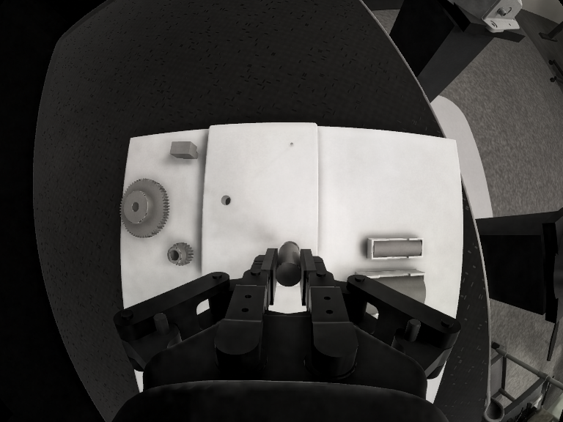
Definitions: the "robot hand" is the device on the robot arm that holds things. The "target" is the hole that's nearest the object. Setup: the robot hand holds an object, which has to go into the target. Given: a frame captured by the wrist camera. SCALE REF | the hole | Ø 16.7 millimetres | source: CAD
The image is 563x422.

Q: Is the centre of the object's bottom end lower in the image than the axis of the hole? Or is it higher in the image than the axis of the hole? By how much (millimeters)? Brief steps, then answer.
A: Leading end at [289, 252], hole at [289, 250]
Gap along the axis ≈ 19.3 mm
Pushed straight in, it lands at [289, 250]
Its miss has a component of 0.2 px toward the top of the picture
Scale that way ≈ 1.14 px/mm
Offset = 0.2 / 1.14 = 0.2 mm
Answer: higher, 0.2 mm
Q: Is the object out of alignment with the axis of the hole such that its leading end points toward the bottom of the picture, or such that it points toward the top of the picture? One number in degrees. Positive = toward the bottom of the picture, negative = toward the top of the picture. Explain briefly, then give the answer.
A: Leading end at [289, 252]
30 mm back along its center line: [288, 264]
If it were straight, that would be at [287, 257]
The difference has a component of 7.6 px toward the bottom of the picture
At about 1.48 px/mm, that's 7.6 / 1.48 = 5.1 mm
Its tail end leans asin(5.1 / 30) = 10° that way, so its leading end points toward the top of the picture
Answer: -10
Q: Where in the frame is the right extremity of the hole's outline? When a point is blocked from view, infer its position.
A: [299, 250]
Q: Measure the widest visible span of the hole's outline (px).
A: 19 px
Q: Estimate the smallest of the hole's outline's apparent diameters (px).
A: 19 px
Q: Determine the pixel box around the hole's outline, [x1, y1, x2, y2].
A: [280, 241, 299, 260]
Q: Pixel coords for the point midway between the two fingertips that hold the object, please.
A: [288, 266]
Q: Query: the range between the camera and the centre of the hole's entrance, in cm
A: 20.9 cm
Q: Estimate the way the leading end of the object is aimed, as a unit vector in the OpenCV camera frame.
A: [0.04, -0.09, 0.99]
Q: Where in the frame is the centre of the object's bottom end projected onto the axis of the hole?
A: [289, 253]
